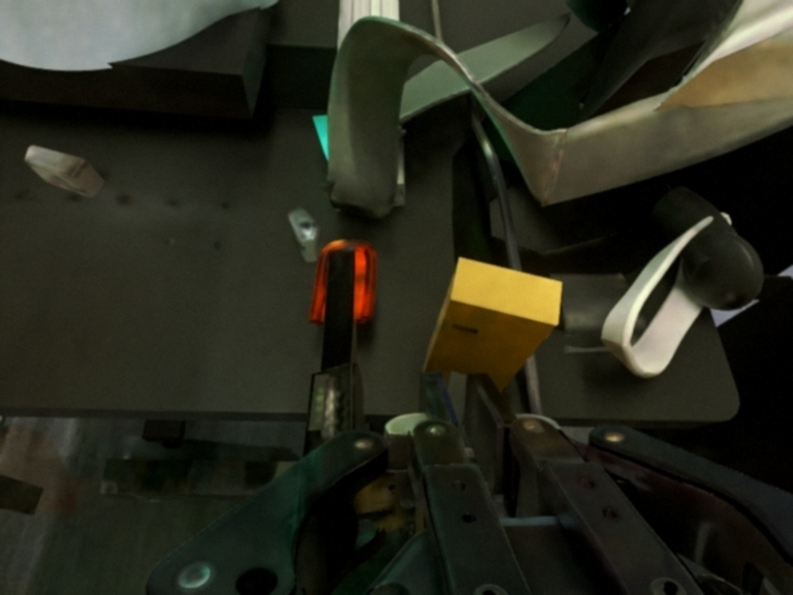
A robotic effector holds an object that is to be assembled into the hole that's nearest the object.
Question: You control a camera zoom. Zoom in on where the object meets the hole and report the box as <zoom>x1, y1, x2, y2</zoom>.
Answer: <zoom>400, 300, 520, 420</zoom>
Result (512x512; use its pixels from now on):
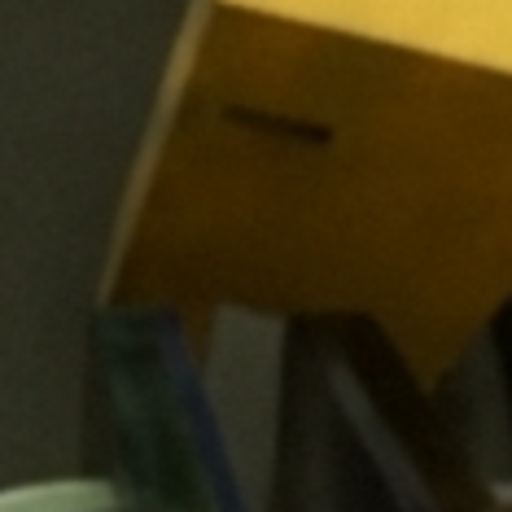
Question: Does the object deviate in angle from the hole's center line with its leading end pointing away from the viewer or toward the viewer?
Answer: Toward
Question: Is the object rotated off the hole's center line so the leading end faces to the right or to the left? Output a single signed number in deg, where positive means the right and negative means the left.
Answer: 1
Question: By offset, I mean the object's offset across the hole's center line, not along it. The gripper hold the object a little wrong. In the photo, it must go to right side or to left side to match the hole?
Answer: Left side
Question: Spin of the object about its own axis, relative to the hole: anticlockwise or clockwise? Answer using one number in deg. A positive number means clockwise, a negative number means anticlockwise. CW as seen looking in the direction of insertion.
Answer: 2
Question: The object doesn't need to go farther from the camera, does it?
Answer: No, it doesn't.
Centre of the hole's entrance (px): (276, 124)
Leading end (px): (260, 312)
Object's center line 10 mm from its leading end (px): (237, 433)
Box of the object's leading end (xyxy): [212, 301, 310, 324]
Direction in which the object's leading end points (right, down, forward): [0.22, -0.95, 0.21]
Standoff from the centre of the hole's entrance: 15.6 mm
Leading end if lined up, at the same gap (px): (245, 292)
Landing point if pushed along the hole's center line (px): (291, 146)
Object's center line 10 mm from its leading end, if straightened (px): (239, 427)
